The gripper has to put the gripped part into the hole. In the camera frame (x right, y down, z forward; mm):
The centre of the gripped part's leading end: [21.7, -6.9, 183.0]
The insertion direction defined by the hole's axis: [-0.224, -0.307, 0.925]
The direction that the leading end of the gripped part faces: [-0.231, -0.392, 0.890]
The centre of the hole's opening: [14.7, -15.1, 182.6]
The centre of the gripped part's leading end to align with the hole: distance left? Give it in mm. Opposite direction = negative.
6
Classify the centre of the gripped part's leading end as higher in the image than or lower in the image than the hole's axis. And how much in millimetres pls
8 mm lower
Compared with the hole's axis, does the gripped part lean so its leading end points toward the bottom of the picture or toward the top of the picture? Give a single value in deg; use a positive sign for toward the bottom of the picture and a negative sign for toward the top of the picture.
-5
